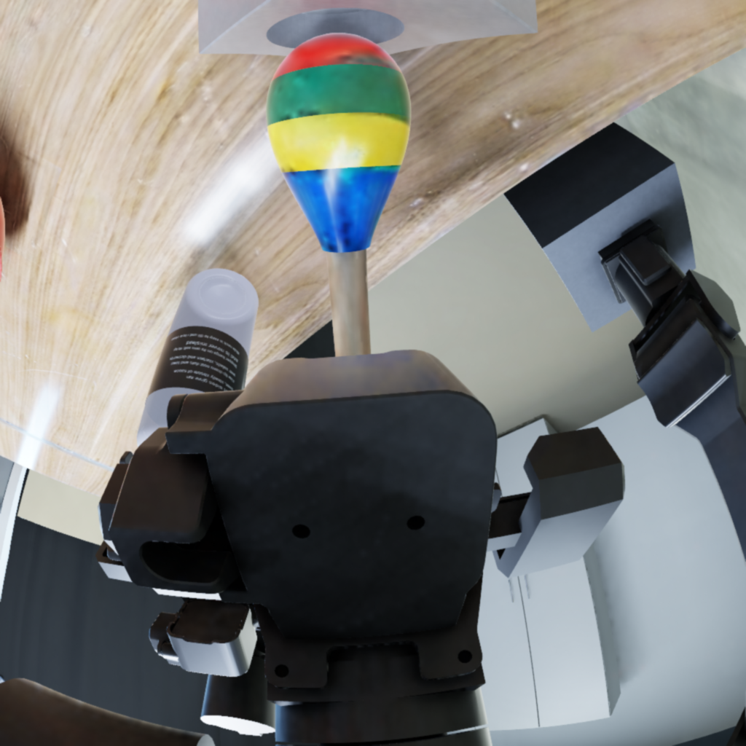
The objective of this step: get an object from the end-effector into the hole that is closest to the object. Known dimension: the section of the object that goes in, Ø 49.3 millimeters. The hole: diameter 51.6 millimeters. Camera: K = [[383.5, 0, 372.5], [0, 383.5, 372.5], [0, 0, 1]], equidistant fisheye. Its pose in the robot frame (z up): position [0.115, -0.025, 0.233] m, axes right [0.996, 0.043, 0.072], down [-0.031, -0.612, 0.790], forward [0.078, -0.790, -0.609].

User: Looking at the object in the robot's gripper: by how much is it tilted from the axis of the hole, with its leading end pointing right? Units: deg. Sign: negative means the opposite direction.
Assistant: 0
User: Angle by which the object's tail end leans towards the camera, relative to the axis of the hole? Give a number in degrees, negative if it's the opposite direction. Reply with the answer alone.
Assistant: 0
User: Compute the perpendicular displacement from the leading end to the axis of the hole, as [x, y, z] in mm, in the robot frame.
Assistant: [0.2, 0.0, 0.0]
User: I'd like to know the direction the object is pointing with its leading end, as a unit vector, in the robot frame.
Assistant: [-0.05, 0.94, -0.35]
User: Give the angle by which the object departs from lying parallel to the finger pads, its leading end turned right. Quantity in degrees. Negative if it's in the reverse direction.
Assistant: 0
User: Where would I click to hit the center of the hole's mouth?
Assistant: (335, 31)
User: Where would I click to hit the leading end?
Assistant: (335, 35)
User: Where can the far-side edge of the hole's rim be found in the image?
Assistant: (336, 49)
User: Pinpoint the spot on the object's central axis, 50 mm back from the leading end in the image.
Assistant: (340, 154)
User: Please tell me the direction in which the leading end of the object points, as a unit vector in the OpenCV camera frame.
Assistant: [-0.04, -0.85, -0.53]
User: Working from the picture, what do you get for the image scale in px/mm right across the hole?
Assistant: 2.7
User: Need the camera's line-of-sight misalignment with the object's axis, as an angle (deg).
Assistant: 71 degrees
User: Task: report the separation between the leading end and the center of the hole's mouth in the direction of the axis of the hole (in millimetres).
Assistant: 1.9 mm
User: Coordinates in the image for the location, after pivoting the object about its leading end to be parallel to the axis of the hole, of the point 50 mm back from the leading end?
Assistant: (340, 154)
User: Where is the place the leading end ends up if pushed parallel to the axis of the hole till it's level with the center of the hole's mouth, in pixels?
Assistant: (334, 31)
